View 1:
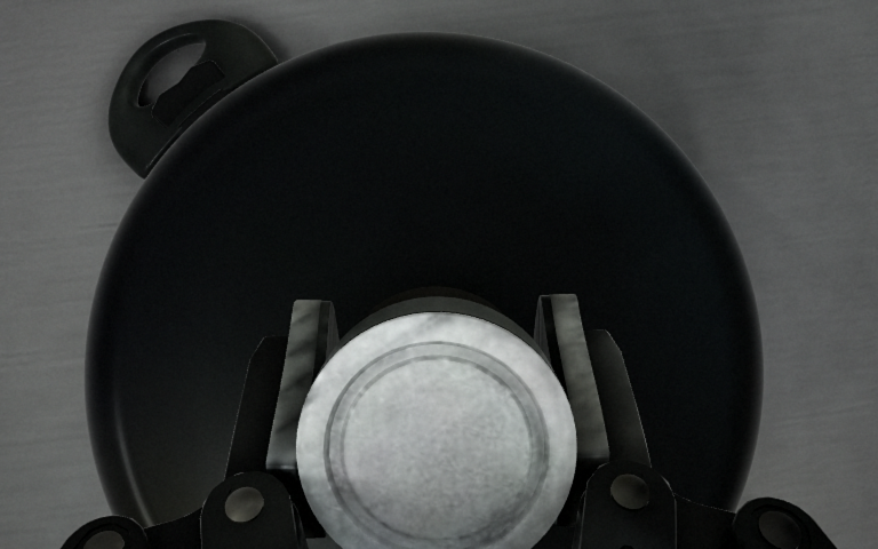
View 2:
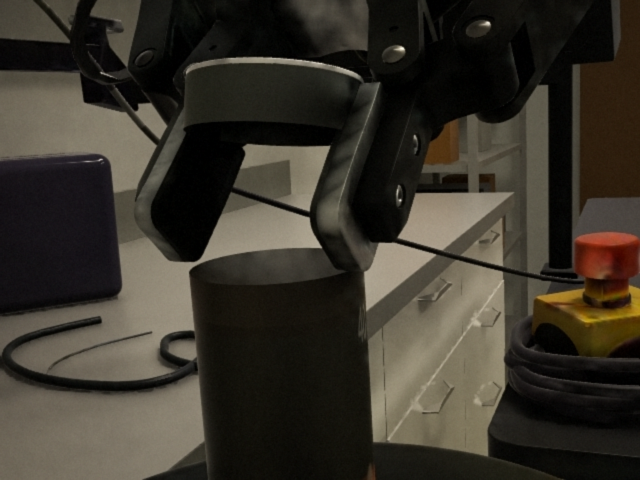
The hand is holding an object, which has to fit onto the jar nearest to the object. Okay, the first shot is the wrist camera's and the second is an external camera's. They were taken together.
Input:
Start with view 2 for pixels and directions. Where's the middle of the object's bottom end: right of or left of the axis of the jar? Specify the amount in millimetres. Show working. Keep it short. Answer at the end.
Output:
Leading end at (273, 135), jar at (276, 263)
Gap along the axis ≈ 29.4 mm
Pushed straight on, it lands at (280, 261)
Its miss has a component of 4.4 px right
Scale that way ≈ 4.3 px/mm
Offset = 4.4 / 4.3 = 1.0 mm
Answer: right, 1.0 mm
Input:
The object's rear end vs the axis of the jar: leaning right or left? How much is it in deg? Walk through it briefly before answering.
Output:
Leading end at (273, 135)
10 mm back along its center line: (274, 91)
If it were straight, that would be at (270, 90)
The difference has a component of 4.5 px right
At about 4.41 px/mm, that's 4.5 / 4.41 = 1.0 mm
Its rear end leans asin(1.0 / 10) = 6° that way, so its leading end points left
Answer: right, 6°
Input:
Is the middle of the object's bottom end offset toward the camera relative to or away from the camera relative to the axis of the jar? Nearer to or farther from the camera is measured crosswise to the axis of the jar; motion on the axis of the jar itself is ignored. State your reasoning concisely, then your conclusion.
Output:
Leading end at (273, 135), jar at (276, 263)
Gap along the axis ≈ 29.4 mm
Pushed straight on, it lands at (280, 261)
Its miss has a component of 1.9 px away from the camera
Scale that way ≈ 0.82 px/mm
Offset = 1.9 / 0.82 = 2.3 mm
Answer: away
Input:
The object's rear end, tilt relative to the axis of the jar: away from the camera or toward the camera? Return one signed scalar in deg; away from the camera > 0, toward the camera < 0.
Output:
+9
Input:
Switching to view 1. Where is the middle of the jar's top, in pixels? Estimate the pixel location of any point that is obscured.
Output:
(435, 388)
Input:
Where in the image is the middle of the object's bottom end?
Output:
(437, 422)
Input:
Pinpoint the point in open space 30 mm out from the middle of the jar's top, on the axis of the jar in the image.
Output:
(434, 406)
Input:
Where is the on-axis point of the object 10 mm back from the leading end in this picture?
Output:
(436, 444)
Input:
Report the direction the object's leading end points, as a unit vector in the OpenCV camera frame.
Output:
[0.00, -0.14, 0.99]
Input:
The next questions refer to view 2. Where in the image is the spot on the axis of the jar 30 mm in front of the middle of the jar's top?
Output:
(268, 133)
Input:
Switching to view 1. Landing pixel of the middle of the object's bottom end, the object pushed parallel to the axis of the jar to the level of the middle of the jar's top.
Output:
(436, 400)
